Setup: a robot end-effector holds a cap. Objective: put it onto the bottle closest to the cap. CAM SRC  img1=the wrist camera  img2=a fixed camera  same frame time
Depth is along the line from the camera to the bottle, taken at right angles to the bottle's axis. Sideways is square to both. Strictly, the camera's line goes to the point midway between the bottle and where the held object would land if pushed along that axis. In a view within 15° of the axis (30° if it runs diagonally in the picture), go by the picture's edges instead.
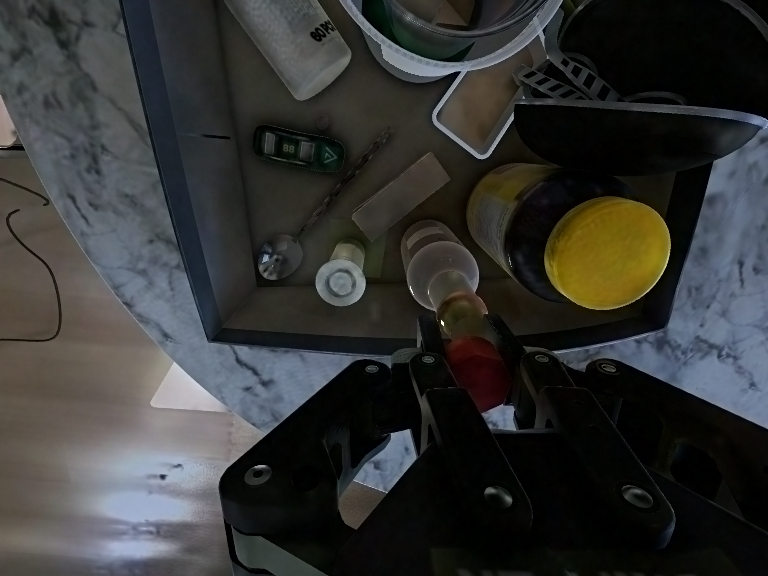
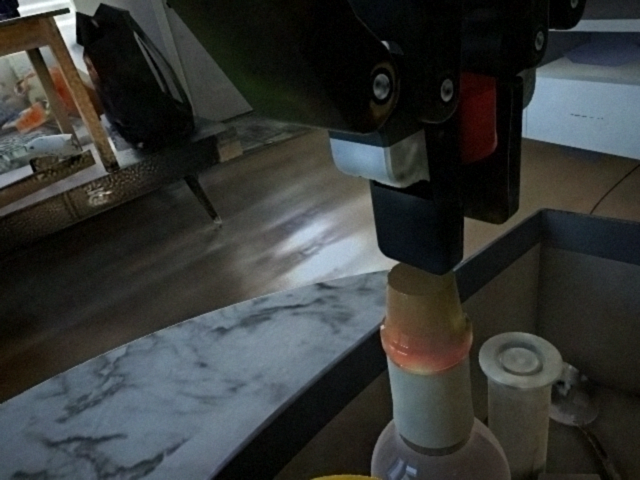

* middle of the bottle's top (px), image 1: [470, 333]
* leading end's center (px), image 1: [468, 363]
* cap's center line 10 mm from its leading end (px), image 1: [474, 378]
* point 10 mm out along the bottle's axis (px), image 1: [475, 343]
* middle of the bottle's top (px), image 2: [420, 275]
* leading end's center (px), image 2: [445, 147]
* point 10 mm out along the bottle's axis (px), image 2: [417, 244]
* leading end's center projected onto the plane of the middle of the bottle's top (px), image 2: [451, 264]
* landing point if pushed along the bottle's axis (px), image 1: [452, 325]
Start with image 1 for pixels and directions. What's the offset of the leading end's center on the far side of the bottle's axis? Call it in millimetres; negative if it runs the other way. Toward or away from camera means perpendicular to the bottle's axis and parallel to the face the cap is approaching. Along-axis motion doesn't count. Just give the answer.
-7.7
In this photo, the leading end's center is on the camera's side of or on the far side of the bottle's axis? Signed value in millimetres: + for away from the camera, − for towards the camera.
-7.7
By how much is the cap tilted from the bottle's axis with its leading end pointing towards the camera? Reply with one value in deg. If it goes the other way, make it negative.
-1
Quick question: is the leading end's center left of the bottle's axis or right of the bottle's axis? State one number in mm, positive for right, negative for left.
-5.8
